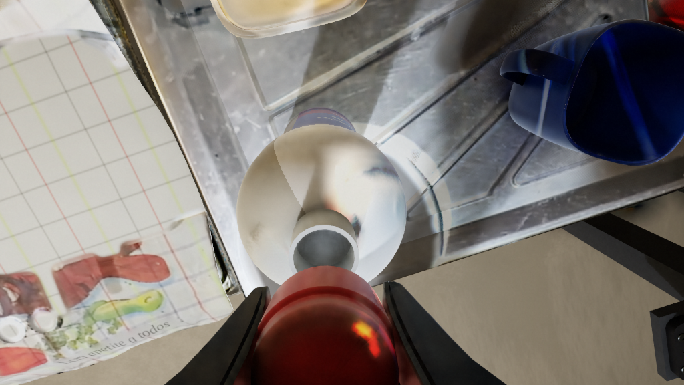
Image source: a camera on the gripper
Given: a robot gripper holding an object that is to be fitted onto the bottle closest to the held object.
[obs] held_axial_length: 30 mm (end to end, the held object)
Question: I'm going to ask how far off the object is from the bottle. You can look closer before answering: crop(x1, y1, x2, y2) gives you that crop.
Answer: crop(180, 95, 470, 385)
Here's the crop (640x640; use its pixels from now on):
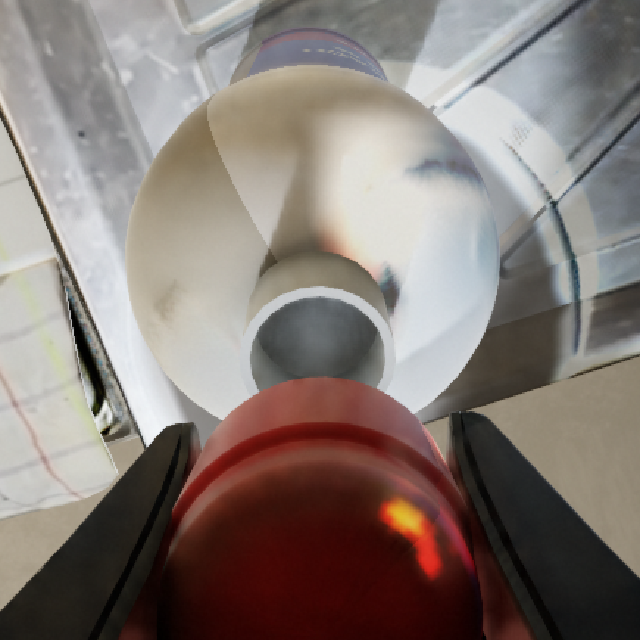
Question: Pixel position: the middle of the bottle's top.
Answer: (317, 360)
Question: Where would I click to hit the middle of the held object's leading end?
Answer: (320, 502)
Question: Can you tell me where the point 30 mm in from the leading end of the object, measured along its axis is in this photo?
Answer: (321, 635)
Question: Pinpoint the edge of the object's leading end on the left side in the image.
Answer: (191, 507)
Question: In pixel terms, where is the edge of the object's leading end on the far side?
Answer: (324, 631)
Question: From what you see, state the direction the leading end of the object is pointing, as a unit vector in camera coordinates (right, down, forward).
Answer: [-0.04, -0.01, 1.00]
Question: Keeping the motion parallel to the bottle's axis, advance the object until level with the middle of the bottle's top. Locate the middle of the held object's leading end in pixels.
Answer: (317, 371)
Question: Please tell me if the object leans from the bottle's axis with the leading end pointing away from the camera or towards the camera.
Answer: away
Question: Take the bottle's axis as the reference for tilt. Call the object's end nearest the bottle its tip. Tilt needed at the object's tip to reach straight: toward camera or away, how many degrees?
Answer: Toward, 15°
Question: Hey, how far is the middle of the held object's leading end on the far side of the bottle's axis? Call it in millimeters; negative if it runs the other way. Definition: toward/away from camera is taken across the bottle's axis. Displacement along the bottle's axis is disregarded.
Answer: 1.8
